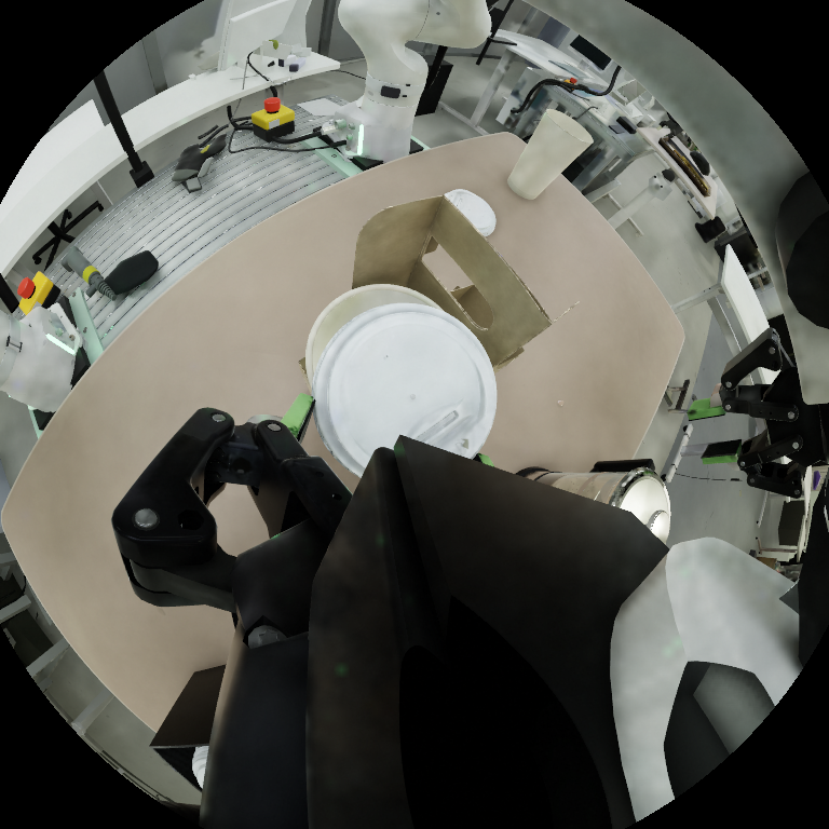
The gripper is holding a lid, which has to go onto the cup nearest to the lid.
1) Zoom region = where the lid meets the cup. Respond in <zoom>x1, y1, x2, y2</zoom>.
<zoom>200, 160, 620, 580</zoom>
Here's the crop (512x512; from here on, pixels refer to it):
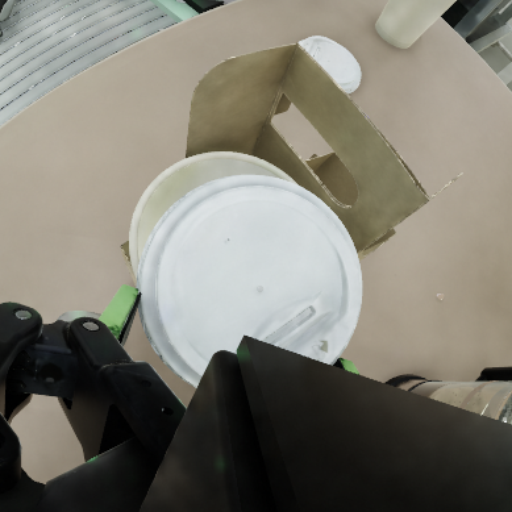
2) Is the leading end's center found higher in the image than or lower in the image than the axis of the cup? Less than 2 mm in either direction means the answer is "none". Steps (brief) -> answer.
Leading end at (253, 288), cup at (232, 238)
Gap along the axis ≈ 10.1 mm
Pushed straight on, it lands at (248, 293)
Its miss has a component of 53.9 px toward the bottom of the picture
Scale that way ≈ 2.25 px/mm
Offset = 53.9 / 2.25 = 24.0 mm
So: lower
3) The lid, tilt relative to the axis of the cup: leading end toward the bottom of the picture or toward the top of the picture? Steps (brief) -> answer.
Leading end at (253, 288)
10 mm back along its center line: (259, 288)
If it were straight, that would be at (259, 283)
The difference has a component of 5.5 px toward the bottom of the picture
At about 2.61 px/mm, that's 5.5 / 2.61 = 2.1 mm
Its tail end leans asin(2.1 / 10) = 12° that way, so its leading end points toward the top of the picture
So: up
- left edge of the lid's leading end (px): (136, 283)
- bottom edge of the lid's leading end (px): (248, 401)
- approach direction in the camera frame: [-0.24, 0.15, 0.96]
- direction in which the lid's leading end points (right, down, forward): [-0.23, -0.06, 0.97]
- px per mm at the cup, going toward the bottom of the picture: 2.2
